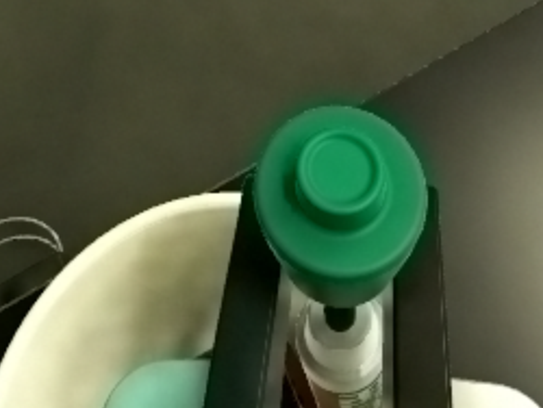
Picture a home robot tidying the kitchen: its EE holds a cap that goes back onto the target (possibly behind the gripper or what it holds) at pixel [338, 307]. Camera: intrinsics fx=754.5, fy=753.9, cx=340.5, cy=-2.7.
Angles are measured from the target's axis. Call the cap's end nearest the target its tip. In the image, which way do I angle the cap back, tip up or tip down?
Tip up

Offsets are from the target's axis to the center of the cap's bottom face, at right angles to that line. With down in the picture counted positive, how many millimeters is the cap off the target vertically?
-6.3 mm

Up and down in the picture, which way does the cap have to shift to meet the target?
Down

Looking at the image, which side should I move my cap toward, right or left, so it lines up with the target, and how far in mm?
Left, 2.0 mm

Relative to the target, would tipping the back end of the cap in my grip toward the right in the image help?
No

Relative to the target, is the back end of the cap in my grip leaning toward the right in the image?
Yes

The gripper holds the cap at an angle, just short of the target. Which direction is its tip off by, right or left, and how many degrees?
Left, 4.6 degrees
